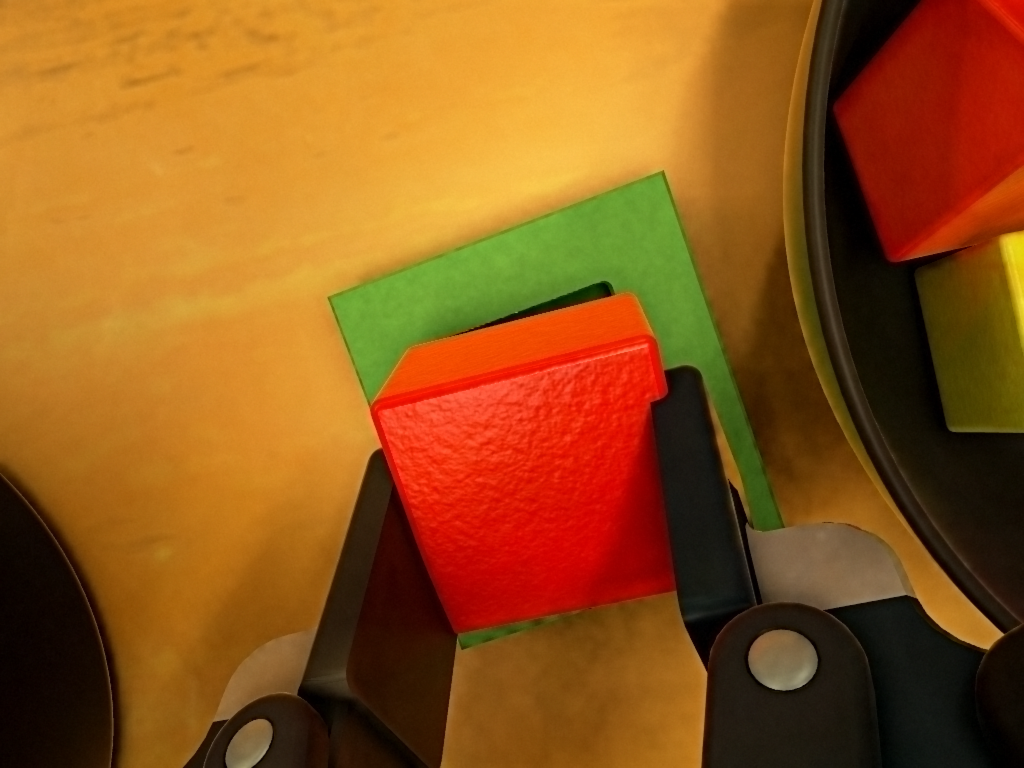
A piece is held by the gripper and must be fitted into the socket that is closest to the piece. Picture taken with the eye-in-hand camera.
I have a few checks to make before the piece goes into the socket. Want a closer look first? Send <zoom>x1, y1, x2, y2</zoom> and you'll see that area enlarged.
<zoom>380, 200, 790, 610</zoom>
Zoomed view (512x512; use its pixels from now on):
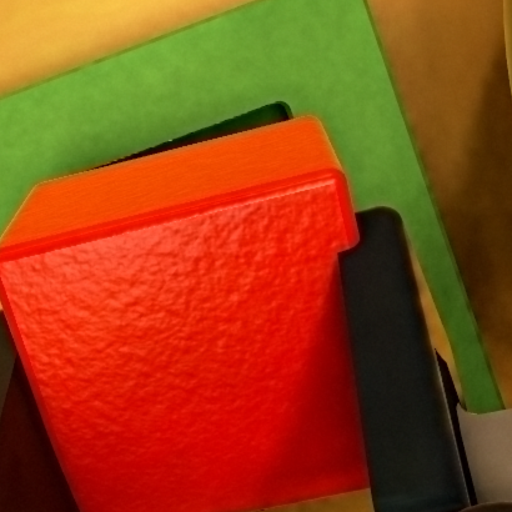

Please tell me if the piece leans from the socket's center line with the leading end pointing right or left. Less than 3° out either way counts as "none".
none

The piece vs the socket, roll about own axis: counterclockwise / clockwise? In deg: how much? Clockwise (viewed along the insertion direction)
clockwise, 5.5°

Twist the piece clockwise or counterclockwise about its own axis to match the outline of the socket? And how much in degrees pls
counterclockwise, 5.5°

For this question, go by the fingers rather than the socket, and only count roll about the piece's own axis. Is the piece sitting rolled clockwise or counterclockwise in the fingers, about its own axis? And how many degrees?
clockwise, 4.8°

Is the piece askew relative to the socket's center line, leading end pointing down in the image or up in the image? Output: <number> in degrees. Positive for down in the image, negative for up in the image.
-13.2

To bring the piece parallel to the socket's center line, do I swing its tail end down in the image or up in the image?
up
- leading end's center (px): (207, 279)
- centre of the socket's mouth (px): (209, 255)
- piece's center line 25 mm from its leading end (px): (204, 373)
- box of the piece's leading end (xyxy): [29, 110, 376, 427]
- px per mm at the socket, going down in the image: 6.6
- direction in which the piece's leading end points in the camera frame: [0.06, -0.33, 0.94]

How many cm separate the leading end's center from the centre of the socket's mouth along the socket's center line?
Can't tell exactly when looking along the axis: roughly 1.90 to 3.40 cm. A side view would help.
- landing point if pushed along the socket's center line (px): (210, 255)
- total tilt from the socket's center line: 13.2°
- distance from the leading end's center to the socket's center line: 0.02 cm
